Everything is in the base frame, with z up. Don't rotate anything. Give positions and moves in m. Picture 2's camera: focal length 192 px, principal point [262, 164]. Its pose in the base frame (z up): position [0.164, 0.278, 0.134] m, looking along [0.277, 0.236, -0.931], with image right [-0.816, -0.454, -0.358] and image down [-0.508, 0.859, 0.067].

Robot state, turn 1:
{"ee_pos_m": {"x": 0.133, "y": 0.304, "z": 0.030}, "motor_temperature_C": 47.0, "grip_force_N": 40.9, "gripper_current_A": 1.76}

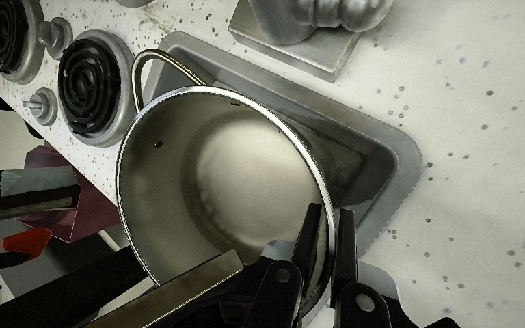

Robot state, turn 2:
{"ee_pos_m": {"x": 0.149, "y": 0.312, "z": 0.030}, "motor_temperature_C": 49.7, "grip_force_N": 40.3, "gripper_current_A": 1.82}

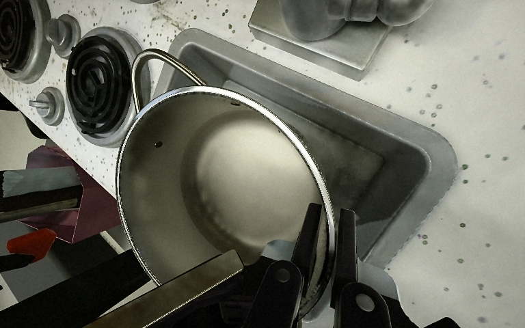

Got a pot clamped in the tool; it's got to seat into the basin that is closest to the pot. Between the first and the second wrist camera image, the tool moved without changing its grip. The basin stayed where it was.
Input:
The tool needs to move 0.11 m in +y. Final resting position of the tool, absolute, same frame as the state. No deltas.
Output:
{"x": 0.149, "y": 0.422, "z": 0.030}
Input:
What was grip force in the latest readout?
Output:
40.3 N
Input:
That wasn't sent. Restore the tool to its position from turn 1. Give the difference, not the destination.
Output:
{"x": -0.016, "y": -0.008, "z": 0.000}
